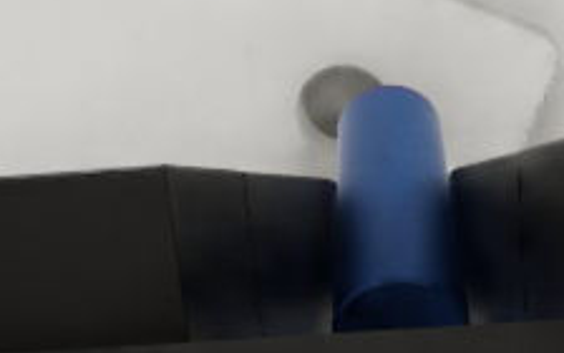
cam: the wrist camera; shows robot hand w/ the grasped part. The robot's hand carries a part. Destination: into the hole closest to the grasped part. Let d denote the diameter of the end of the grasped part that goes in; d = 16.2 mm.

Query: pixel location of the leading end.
(389,129)

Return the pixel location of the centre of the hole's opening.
(343,112)

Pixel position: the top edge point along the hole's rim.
(343,65)

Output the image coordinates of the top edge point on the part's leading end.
(390,82)

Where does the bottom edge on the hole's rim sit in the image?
(343,159)

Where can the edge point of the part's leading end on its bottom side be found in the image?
(388,174)

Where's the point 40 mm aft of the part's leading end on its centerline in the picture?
(393,281)

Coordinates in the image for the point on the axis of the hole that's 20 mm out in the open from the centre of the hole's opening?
(336,139)

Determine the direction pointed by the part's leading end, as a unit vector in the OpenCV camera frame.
[0.02, -0.48, 0.88]

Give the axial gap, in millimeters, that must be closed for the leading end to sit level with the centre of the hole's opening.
Hard to tell when looking along the axis: probably 18 to 38 mm. A side view would help.

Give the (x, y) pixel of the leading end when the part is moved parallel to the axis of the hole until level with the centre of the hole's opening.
(391,102)

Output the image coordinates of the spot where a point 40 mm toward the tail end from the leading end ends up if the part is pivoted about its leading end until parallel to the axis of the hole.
(385,204)

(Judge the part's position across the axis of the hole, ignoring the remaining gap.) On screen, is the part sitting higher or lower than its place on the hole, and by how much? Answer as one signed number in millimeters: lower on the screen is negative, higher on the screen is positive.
+2.0 mm

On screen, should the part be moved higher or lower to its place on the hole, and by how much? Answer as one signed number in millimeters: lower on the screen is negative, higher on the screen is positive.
-2.0 mm

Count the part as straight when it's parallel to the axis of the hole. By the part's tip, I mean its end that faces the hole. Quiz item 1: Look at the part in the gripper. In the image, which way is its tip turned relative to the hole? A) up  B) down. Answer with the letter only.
A

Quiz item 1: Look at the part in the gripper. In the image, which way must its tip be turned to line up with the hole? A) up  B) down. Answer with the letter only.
B

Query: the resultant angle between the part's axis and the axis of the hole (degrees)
15.1 degrees
